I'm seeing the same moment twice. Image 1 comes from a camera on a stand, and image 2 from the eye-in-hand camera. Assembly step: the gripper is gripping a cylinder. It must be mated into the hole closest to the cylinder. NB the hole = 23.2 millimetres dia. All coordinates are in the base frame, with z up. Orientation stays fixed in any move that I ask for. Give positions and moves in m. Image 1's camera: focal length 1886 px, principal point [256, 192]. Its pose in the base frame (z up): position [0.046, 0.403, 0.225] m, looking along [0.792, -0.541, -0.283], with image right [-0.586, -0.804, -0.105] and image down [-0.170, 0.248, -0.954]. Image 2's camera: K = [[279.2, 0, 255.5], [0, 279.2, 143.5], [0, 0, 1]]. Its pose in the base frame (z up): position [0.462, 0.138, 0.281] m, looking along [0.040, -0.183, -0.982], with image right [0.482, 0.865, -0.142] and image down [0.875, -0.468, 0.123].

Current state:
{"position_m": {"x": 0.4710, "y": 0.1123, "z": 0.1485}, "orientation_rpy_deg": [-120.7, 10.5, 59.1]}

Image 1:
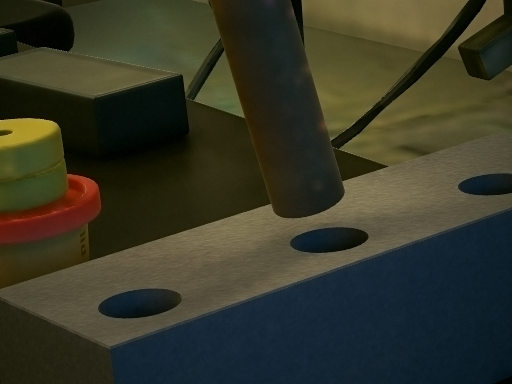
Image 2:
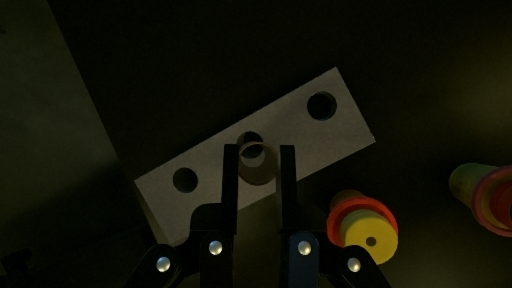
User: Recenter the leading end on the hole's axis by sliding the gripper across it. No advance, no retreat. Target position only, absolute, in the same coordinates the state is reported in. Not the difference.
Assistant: {"x": 0.4634, "y": 0.1120, "z": 0.1485}
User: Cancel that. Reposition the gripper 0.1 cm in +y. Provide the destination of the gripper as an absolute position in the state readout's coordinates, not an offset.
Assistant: {"x": 0.4710, "y": 0.1133, "z": 0.1485}
